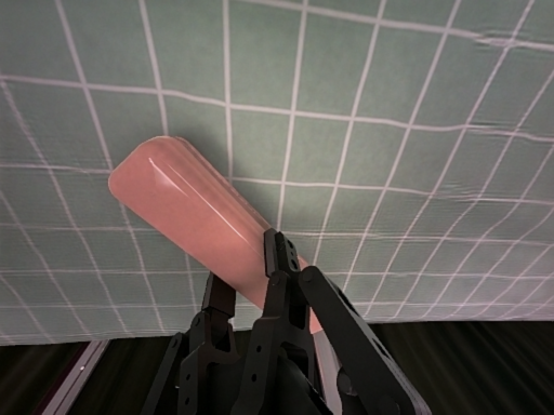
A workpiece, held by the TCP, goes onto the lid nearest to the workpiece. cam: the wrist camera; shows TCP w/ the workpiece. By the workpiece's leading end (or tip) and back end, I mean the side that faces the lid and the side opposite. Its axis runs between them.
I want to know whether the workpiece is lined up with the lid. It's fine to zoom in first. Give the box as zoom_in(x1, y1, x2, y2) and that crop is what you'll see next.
zoom_in(20, 0, 360, 340)
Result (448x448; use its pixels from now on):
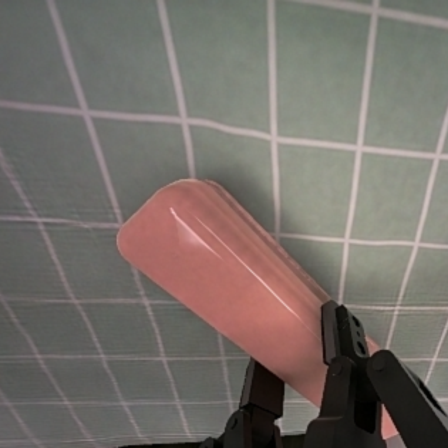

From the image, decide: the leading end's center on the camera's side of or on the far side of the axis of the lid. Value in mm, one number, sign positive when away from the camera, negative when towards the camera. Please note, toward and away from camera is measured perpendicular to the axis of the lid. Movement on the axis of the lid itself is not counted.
-5.5

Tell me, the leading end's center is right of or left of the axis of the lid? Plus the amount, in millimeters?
Right, 0.6 mm

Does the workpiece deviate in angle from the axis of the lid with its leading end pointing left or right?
Right

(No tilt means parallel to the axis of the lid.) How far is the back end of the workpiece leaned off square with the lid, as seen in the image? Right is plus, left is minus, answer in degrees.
-4°

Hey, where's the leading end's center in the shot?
[303, 331]

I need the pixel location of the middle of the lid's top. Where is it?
[302, 323]

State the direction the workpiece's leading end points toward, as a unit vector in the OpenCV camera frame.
[0.00, -0.50, 0.86]

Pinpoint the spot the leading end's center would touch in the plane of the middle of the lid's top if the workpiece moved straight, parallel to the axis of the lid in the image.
[304, 316]

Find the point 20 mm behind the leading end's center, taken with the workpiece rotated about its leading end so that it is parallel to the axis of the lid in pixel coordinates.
[301, 358]
